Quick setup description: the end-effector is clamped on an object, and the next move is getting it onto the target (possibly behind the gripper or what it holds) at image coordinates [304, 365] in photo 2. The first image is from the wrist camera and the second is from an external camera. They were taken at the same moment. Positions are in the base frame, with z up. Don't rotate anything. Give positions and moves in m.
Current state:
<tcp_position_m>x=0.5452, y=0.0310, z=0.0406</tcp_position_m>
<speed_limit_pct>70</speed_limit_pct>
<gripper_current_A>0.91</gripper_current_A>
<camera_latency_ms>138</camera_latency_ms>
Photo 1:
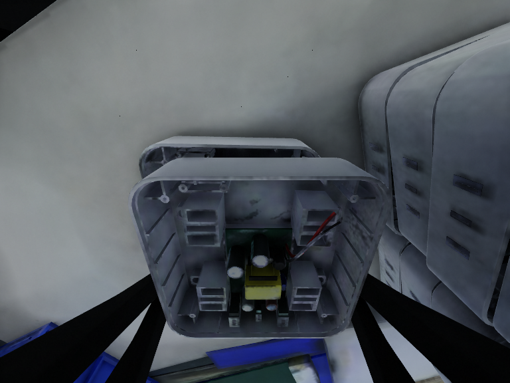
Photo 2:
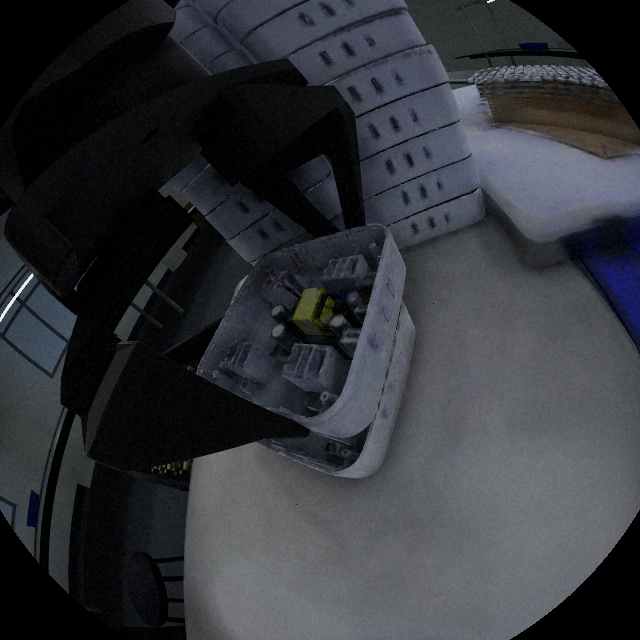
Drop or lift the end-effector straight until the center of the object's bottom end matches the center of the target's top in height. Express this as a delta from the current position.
x=0.0000, y=0.0000, z=-0.0090

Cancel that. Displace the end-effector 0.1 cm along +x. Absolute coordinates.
x=0.5462, y=0.0310, z=0.0406
